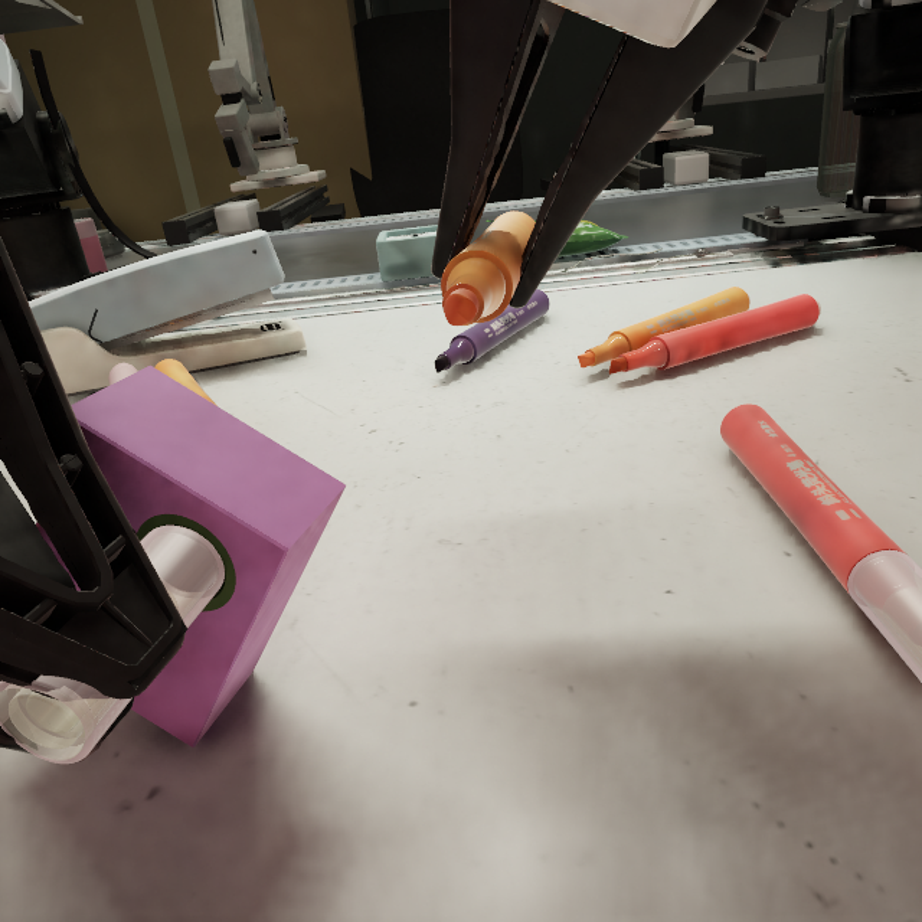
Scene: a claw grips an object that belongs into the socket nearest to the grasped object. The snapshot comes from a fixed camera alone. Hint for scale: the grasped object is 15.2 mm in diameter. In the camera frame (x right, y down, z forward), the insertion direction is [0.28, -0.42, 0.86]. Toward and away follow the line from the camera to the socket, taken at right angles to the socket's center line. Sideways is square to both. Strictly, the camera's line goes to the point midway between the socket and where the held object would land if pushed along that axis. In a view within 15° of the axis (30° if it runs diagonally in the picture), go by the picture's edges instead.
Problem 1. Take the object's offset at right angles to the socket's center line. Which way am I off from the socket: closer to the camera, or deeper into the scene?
Closer to the camera.

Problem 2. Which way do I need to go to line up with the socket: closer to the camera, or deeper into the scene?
Deeper into the scene.

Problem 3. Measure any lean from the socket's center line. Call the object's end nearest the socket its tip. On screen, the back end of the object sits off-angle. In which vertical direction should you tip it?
Up

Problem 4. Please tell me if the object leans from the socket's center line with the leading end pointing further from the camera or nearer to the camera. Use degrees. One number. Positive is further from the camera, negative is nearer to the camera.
2
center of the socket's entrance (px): (184, 564)
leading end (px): (183, 562)
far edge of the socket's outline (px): (161, 585)
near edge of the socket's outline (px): (209, 541)
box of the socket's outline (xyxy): [144, 524, 225, 602]
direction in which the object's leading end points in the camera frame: [0.20, -0.47, 0.86]
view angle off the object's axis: 47 degrees
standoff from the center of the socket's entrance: 3.5 mm
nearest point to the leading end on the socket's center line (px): (172, 575)
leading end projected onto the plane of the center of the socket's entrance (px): (195, 551)
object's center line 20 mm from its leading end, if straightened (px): (105, 634)
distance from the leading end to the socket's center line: 4.2 mm
